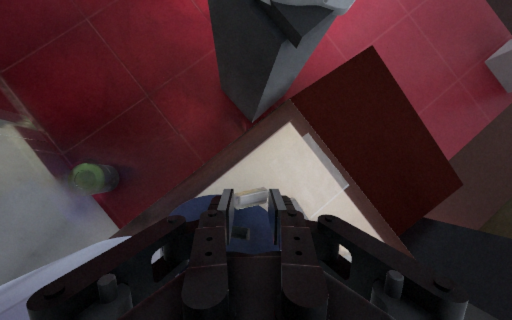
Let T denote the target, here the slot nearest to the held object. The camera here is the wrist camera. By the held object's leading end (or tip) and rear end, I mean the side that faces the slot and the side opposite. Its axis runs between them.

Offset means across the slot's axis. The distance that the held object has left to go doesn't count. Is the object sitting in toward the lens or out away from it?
out

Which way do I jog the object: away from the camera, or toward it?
toward

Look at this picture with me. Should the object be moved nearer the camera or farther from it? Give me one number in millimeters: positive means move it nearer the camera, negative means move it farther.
+12 mm

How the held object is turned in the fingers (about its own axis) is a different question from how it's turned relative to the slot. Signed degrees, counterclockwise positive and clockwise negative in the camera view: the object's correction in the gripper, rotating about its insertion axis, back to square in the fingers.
-26.5°

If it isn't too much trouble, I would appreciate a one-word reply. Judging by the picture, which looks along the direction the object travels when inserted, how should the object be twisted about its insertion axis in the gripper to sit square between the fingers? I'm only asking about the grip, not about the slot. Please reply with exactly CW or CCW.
CW

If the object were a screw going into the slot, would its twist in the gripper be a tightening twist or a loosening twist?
It would be a loosening twist of 26.5 degrees.

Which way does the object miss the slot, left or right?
right

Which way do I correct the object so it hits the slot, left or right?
left

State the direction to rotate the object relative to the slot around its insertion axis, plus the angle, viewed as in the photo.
clockwise, 27.5°

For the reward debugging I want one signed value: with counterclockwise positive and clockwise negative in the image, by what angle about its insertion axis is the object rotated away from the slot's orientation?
27.5°

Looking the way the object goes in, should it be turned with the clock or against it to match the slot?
With it

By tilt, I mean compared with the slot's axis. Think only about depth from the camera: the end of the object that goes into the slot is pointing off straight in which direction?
Toward the camera

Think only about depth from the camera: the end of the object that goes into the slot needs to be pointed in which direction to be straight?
Away from the camera

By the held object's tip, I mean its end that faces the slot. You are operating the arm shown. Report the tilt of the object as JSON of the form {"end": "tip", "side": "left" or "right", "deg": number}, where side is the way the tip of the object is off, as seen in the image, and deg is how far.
{"end": "tip", "side": "right", "deg": 10.0}

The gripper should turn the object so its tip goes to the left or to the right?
So the tip goes to the left.

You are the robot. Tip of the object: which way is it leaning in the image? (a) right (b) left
a
